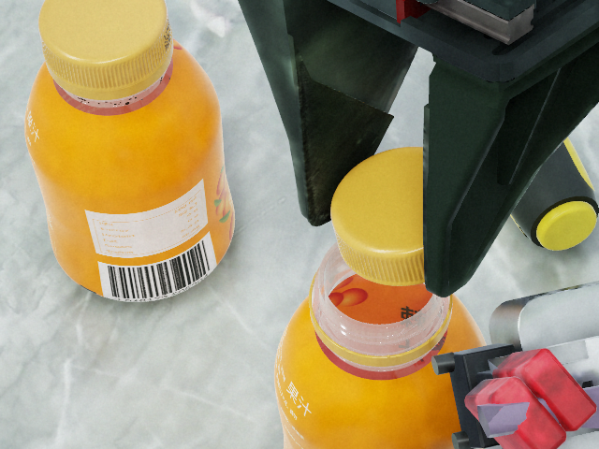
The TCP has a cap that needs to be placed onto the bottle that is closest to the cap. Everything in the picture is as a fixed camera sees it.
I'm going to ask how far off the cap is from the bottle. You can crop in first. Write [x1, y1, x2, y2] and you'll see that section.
[260, 119, 590, 449]
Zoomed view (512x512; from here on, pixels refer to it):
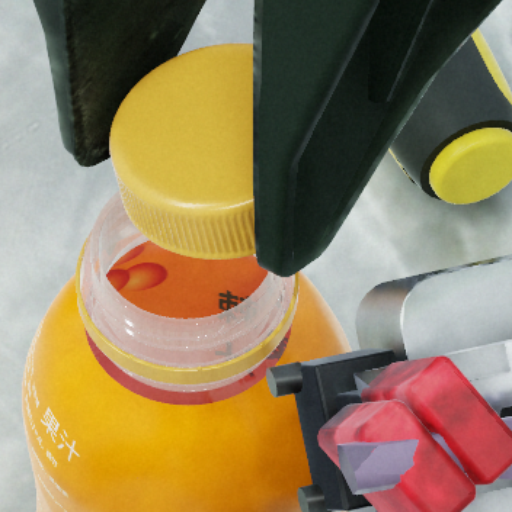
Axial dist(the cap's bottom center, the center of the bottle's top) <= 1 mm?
No
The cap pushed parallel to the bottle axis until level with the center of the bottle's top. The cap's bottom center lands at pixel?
[233, 212]
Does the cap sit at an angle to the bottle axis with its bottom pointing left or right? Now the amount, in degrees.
Right, 10.1 degrees
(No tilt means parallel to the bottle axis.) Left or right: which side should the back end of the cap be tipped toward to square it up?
Right
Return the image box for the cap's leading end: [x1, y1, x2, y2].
[120, 85, 346, 260]
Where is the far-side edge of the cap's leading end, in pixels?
[234, 87]
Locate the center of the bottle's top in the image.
[186, 244]
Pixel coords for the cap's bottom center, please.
[233, 171]
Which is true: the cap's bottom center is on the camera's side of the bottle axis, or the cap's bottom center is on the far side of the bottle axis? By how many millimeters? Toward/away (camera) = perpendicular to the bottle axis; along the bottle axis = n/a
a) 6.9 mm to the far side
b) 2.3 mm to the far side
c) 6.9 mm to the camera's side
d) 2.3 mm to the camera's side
a
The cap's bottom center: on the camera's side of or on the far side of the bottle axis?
Far side
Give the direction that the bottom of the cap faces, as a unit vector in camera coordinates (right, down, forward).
[0.22, 0.65, 0.73]
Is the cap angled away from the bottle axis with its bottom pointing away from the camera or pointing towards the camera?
Towards
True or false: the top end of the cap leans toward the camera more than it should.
False
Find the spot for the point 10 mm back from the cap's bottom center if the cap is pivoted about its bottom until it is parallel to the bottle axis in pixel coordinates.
[233, 137]
